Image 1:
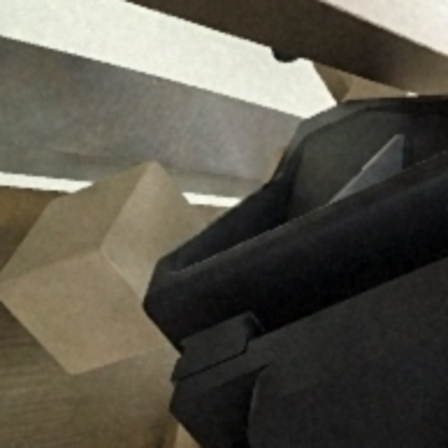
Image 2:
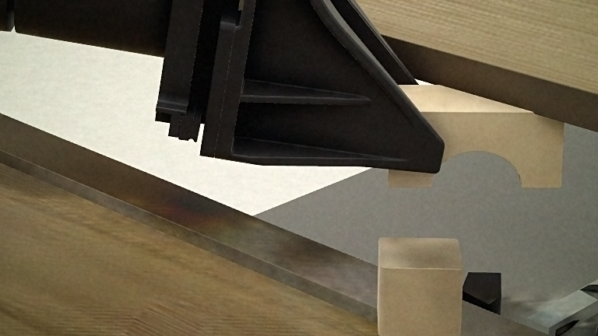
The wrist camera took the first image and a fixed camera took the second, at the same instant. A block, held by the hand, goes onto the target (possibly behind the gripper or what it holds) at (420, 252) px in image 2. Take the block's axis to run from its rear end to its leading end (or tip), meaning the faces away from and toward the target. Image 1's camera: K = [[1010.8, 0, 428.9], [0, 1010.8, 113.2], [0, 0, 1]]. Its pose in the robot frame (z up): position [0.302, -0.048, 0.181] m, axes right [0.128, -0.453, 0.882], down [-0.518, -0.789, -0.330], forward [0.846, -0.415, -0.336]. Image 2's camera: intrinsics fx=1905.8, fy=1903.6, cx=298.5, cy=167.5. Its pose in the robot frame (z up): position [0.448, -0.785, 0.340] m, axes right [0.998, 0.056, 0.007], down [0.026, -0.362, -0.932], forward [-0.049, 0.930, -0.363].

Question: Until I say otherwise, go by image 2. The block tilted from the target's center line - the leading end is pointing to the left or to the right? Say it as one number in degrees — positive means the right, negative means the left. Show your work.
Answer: Leading end at (471, 172)
20 mm back along its center line: (473, 121)
If it were straight, that would be at (474, 121)
The difference has a component of 0.5 px to the left
At about 2.78 px/mm, that's 0.5 / 2.78 = 0.2 mm
Its rear end leans asin(0.2 / 20) = 1° that way, so its leading end points to the right
So: 1
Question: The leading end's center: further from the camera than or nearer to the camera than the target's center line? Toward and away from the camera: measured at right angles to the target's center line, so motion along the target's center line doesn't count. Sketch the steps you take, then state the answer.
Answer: Image 2: leading end at (471, 172), target at (420, 252)
Image 1: leading end at (328, 158), target at (169, 248)
Let g be the gap along the axis, d the offset away from image 2's camera, and s the offset to the right in image 2
s ≈ 17.9 mm
In image 2 it looks 29.6 mm out along the axis: 0.92 g + 0.4 d - 0.01 s = 29.6
In image 1 it looks -6.5 mm across the axis (down is positive): -0.89 d - 0.45 s = -6.5
Solving: g = 33.1 mm, d = -1.7 mm
So: Nearer
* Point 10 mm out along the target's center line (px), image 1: (207, 234)
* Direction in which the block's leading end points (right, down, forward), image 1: [-0.88, 0.32, 0.34]
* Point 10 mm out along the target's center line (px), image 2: (420, 227)
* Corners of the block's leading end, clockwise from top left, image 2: (386, 158), (552, 158), (561, 188), (388, 187)
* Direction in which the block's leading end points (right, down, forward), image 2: [0.00, 0.93, 0.37]
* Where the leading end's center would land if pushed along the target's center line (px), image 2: (468, 256)
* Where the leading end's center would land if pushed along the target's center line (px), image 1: (202, 205)
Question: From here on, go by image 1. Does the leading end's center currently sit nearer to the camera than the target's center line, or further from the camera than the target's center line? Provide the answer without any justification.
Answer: Further
